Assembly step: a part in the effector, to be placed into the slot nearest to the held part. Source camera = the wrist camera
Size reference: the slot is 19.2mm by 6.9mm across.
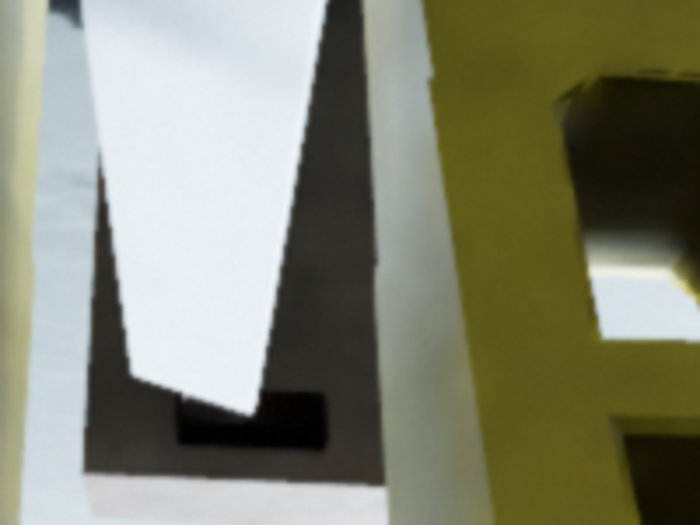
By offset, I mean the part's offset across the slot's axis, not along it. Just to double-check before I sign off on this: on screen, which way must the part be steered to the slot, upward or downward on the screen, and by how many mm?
Upward, 6.1 mm

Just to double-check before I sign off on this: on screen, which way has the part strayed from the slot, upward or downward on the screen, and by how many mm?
Downward, 6.1 mm

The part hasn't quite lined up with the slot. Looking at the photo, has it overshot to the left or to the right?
It has overshot to the left.

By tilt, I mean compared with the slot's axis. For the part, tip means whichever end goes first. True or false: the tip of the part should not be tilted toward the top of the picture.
True

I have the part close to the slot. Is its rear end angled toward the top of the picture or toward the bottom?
Bottom

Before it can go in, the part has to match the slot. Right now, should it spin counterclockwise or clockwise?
counterclockwise

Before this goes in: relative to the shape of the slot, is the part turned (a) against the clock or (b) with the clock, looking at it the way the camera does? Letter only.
b

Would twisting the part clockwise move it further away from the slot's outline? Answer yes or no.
Yes
